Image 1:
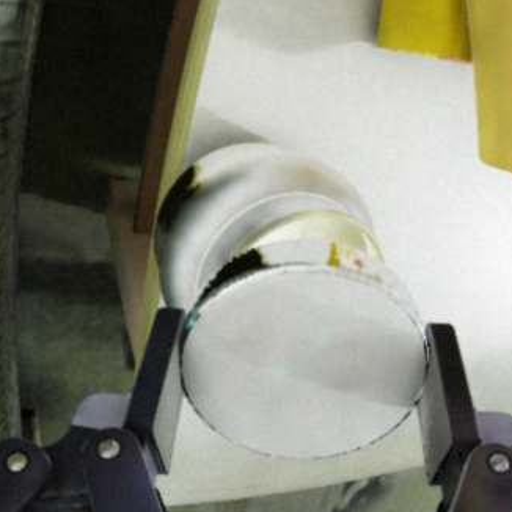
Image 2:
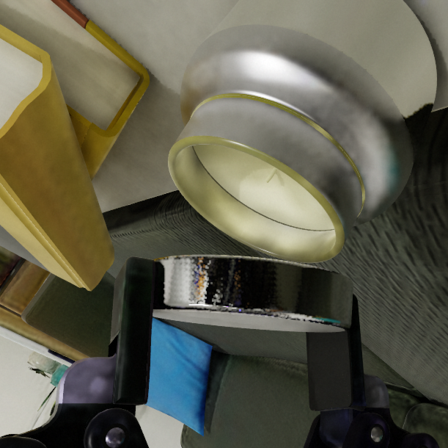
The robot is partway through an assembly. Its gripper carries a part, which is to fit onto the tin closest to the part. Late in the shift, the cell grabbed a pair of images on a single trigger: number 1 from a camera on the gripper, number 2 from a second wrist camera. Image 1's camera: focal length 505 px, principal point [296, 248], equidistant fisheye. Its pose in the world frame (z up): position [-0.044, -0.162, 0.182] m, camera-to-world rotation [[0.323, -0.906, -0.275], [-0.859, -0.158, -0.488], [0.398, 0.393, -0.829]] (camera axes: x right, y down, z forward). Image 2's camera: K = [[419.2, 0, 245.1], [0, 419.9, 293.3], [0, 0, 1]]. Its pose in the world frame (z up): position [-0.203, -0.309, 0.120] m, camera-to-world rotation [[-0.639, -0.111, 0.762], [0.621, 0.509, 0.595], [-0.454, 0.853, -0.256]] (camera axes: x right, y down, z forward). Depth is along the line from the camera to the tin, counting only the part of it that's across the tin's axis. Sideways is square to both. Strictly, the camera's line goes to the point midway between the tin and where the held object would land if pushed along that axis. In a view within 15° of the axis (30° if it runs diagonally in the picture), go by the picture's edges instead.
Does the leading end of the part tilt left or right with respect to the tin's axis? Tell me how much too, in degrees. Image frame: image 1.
21° right
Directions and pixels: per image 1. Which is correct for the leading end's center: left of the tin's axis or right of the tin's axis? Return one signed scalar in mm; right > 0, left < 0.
-7.9
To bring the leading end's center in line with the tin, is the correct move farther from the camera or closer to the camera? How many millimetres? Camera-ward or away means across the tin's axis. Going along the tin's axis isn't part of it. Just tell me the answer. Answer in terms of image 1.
5.4 mm farther
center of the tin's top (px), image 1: [306, 305]
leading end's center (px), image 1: [303, 346]
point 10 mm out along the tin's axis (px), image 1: [320, 321]
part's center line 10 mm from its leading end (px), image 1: [303, 370]
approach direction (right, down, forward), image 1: [-0.40, -0.39, 0.83]
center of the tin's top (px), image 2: [251, 210]
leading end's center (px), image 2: [247, 279]
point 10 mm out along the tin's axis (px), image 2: [237, 236]
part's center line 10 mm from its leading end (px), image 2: [245, 311]
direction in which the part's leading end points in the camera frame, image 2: [0.08, -0.99, 0.13]
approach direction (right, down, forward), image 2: [0.45, -0.85, 0.26]
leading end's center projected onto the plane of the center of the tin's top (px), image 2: [275, 228]
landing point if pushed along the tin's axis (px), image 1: [277, 310]
